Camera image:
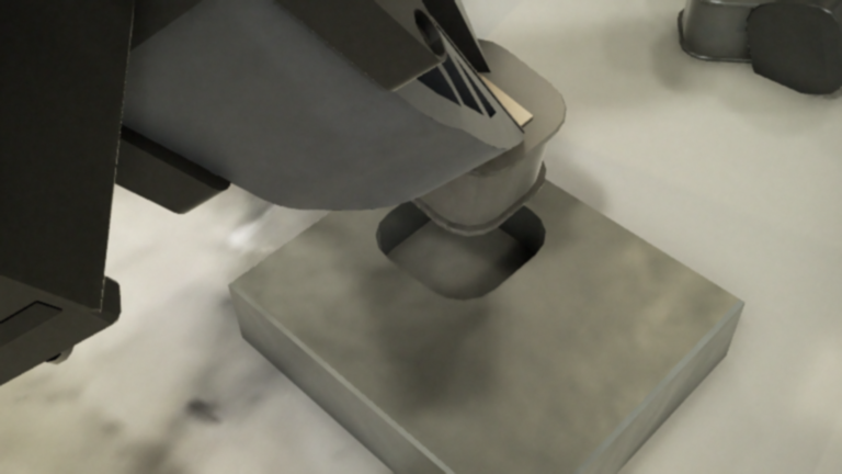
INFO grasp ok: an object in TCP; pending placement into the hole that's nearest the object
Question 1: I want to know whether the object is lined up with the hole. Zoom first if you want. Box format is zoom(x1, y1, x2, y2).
zoom(260, 0, 650, 390)
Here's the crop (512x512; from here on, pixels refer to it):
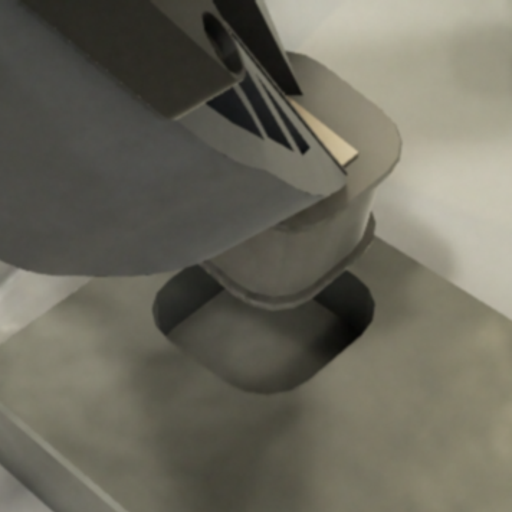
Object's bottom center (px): (269, 222)
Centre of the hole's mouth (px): (263, 306)
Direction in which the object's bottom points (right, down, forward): [-0.09, 0.53, 0.84]
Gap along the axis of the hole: 24.6 mm
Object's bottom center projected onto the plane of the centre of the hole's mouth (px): (268, 331)
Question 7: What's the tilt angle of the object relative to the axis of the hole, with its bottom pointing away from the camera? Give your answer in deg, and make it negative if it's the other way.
9
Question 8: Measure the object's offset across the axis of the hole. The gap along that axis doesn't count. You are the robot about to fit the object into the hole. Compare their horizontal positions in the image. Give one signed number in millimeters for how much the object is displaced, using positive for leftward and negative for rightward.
-0.9 mm
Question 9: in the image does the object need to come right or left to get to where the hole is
left
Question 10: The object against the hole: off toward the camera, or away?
toward the camera
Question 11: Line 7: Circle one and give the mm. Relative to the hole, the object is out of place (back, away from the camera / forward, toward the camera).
Forward, toward the camera, 5.4 mm
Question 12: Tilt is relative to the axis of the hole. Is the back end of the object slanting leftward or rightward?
It slants rightward.
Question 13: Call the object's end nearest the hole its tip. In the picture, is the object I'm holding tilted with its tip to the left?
Yes
